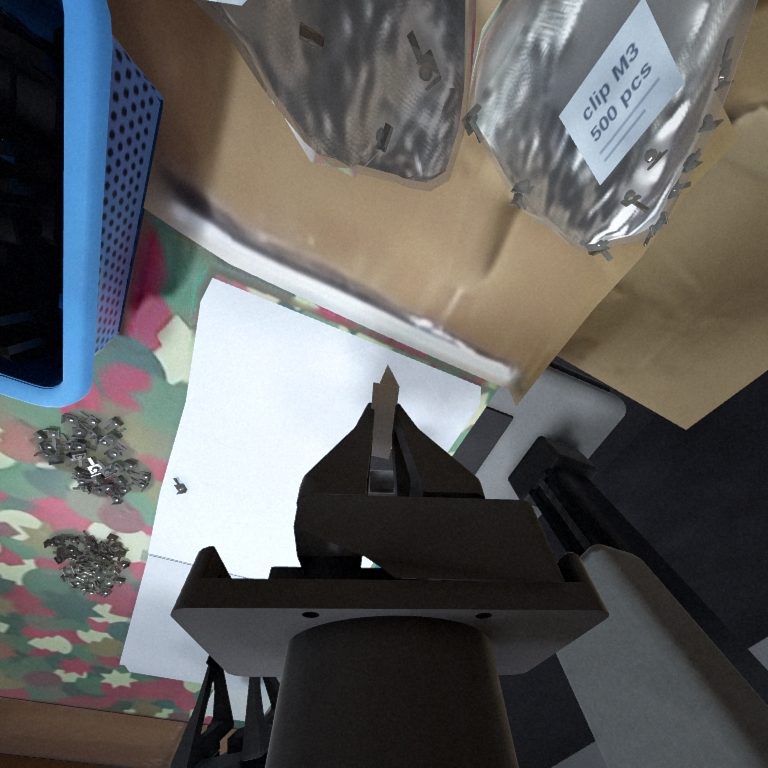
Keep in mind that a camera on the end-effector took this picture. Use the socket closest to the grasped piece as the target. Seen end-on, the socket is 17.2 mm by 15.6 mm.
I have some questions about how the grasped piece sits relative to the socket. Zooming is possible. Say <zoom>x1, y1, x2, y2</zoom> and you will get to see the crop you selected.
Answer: <zoom>310, 400, 440, 530</zoom>
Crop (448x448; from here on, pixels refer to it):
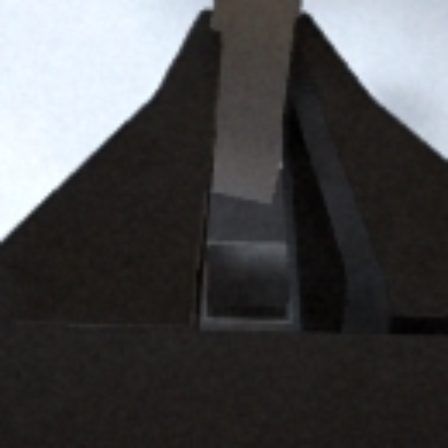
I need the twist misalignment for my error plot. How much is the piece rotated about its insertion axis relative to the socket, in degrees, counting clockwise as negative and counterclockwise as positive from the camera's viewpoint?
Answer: -13°
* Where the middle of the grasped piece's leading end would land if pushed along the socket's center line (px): [232, 270]
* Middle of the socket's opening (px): [254, 281]
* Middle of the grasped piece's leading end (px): [241, 174]
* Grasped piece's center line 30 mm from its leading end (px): [254, 43]
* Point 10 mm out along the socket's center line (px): [258, 248]
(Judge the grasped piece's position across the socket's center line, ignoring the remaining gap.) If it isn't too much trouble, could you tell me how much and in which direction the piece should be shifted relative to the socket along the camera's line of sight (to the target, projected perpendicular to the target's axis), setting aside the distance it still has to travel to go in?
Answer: 2 mm toward the camera
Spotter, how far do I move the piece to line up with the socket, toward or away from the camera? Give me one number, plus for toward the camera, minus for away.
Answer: +2 mm
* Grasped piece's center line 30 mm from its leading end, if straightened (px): [254, 47]
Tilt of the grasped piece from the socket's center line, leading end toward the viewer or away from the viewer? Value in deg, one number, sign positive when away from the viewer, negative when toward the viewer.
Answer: -2
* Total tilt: 2°
